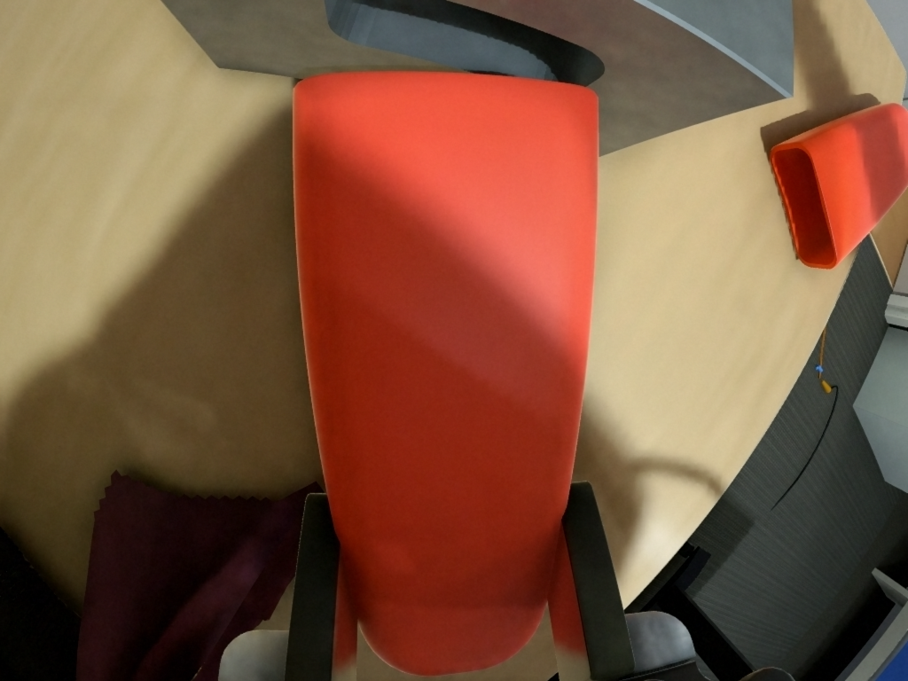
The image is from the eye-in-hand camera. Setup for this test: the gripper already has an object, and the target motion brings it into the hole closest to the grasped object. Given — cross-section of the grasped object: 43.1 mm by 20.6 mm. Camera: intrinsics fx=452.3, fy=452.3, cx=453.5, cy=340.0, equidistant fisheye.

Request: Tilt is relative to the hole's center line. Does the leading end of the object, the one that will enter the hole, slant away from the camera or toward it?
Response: toward
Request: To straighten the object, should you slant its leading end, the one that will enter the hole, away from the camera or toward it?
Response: away
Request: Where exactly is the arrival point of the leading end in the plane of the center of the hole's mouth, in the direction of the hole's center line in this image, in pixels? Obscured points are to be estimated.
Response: [464, 31]
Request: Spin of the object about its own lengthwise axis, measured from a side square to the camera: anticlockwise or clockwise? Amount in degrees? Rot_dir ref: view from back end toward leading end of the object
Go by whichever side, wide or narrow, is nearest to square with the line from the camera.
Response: Clockwise, 8.7°
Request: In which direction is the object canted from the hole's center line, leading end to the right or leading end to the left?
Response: Left
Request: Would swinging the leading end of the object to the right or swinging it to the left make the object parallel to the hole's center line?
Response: Right
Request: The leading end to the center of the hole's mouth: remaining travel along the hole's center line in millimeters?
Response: 11 mm
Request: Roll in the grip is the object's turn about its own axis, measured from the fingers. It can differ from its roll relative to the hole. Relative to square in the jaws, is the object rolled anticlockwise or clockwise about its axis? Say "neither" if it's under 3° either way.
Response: Clockwise
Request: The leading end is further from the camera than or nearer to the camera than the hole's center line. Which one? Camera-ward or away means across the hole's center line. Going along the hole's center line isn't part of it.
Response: Nearer
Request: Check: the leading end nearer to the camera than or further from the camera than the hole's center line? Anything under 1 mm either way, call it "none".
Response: Nearer
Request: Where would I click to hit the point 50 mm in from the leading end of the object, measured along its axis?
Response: [448, 412]
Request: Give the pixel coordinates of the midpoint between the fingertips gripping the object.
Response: [450, 510]
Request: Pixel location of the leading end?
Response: [446, 92]
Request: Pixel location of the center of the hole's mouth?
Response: [461, 41]
